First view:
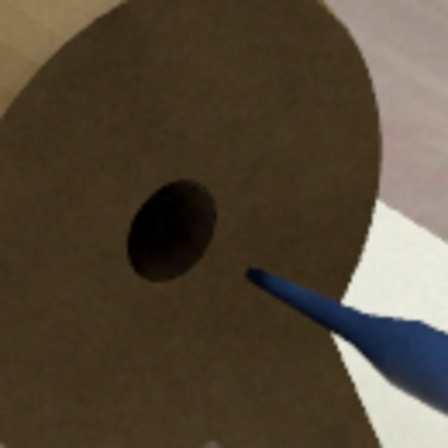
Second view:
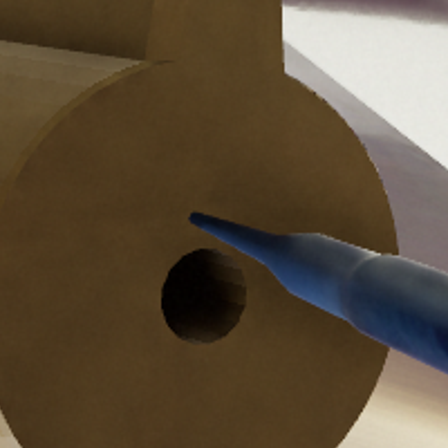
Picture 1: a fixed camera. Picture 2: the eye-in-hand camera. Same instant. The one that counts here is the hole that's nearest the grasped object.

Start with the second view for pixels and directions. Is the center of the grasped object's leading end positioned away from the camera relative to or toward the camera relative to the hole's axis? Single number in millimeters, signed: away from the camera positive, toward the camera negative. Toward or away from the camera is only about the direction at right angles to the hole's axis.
-4
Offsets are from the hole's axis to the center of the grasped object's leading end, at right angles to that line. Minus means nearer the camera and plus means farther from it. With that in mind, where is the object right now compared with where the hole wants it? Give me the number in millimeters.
-4 mm
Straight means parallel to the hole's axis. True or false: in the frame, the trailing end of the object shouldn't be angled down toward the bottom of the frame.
True
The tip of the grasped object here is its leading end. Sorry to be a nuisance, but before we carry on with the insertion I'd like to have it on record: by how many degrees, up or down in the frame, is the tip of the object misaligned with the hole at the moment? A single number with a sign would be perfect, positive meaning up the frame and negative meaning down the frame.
+5°
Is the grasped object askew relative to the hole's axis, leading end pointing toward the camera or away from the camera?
Away
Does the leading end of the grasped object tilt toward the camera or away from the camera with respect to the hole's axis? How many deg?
Away, 2°
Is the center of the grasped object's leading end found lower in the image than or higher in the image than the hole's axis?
Higher
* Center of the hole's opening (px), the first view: [172, 231]
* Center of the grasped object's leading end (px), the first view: [250, 274]
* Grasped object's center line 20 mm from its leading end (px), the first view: [440, 370]
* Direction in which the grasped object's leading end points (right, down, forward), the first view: [-0.70, -0.37, 0.61]
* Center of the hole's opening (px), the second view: [204, 296]
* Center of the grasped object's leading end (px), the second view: [194, 218]
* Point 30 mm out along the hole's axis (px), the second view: [435, 358]
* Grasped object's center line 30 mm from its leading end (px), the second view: [409, 306]
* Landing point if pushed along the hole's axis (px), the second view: [181, 215]
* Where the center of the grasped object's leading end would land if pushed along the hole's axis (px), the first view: [234, 263]
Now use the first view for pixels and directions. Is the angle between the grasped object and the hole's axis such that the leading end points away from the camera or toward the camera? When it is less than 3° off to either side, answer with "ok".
Away
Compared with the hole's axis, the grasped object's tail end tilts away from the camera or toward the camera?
Toward
